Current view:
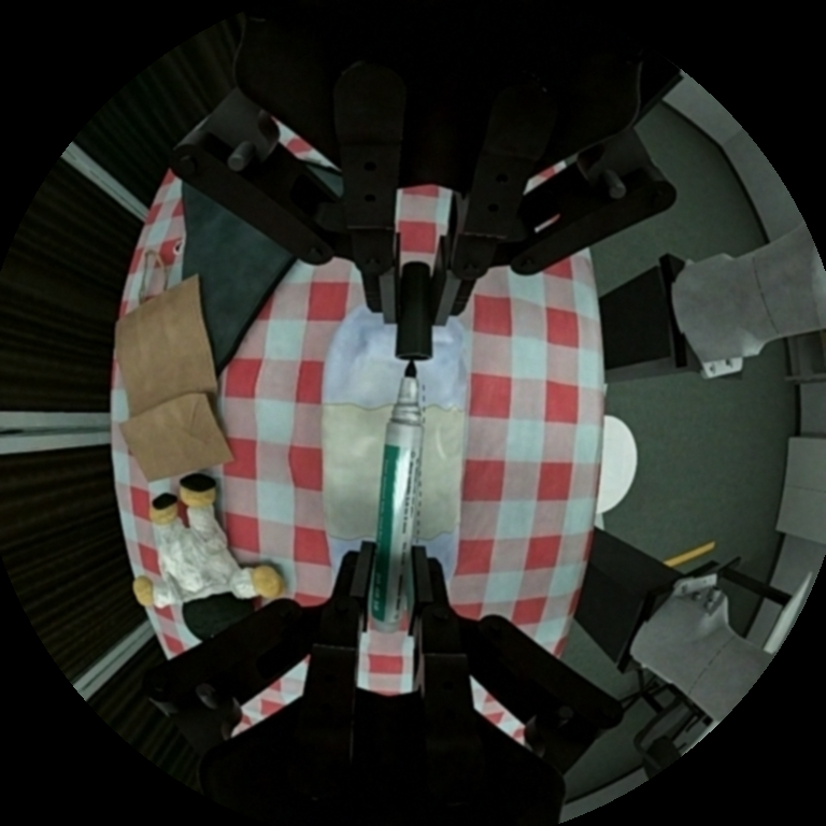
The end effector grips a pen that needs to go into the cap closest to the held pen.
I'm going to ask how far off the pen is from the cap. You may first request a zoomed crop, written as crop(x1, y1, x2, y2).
crop(350, 330, 460, 440)
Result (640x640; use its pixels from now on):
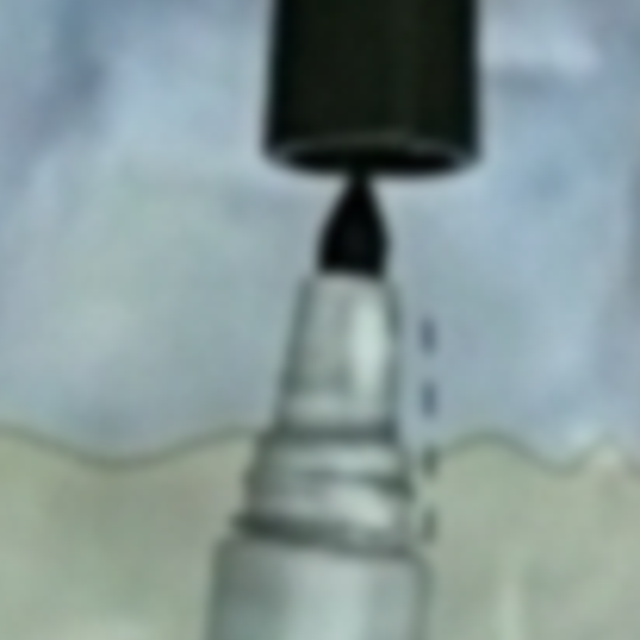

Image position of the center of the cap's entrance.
x=371, y=161

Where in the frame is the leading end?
x=360, y=179

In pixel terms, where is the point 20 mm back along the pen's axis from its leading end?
x=332, y=455

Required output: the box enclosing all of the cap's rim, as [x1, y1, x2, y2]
[285, 144, 457, 177]

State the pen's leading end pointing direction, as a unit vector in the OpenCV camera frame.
[0.10, -0.99, 0.03]

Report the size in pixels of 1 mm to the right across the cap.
13.5

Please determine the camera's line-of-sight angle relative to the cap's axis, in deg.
79.2

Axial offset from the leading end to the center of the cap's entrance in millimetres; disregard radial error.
1.7 mm

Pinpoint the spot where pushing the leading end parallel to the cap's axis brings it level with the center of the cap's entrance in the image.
x=361, y=156

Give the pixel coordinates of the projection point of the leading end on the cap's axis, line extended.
x=370, y=184

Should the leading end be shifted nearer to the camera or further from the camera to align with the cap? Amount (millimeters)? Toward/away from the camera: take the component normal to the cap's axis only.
Unclear from this view: probably between 2.0 mm nearer and 8.0 mm further. I'd look again from closer, or from another side.

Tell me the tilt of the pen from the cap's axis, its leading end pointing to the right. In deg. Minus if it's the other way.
4.3

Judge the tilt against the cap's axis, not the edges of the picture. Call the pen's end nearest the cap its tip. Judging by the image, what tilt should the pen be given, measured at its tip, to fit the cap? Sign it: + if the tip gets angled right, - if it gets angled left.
-4.3°

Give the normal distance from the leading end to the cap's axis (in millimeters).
2.0
